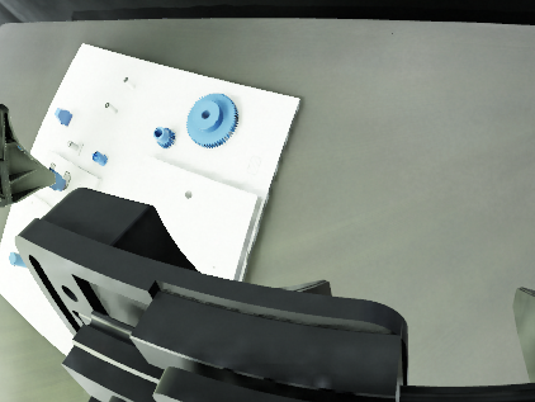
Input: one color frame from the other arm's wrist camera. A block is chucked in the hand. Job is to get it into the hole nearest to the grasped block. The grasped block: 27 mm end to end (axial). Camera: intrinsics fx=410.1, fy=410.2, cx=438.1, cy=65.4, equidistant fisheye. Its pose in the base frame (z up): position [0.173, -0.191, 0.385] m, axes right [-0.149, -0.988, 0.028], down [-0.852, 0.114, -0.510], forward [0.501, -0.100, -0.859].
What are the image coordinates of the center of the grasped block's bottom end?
(62, 185)
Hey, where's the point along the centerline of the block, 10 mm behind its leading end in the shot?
(57, 182)
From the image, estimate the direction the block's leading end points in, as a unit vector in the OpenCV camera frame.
[0.02, 0.59, 0.80]
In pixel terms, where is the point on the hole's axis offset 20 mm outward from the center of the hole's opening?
(54, 175)
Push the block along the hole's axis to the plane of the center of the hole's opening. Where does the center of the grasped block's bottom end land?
(66, 187)
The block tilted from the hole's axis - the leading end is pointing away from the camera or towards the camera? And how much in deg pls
Can't tell exactly from this view: somewhere between 25 degrees towards and 6 degrees away. I'd look again from closer, or from another side.
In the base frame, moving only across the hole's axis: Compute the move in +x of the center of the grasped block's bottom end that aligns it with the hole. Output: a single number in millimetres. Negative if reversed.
7.8
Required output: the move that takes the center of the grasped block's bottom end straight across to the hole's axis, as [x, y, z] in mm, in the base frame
[7.8, 3.0, 0.0]
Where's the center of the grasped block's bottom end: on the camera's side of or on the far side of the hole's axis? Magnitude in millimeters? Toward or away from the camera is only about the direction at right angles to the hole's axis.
Hard to tell from this view: probably between 9.0 mm to the camera's side and 2.0 mm to the far side. A closer look or another angle would help.
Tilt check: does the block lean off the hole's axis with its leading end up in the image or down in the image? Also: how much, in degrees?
Unclear from this view: probably between 6 degrees up and 25 degrees down. A closer look or another angle would help.
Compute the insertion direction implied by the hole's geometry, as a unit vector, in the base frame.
[0.00, 0.00, -1.00]
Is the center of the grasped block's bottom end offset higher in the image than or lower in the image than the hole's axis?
Lower
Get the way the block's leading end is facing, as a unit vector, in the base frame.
[-0.11, -0.03, -0.99]
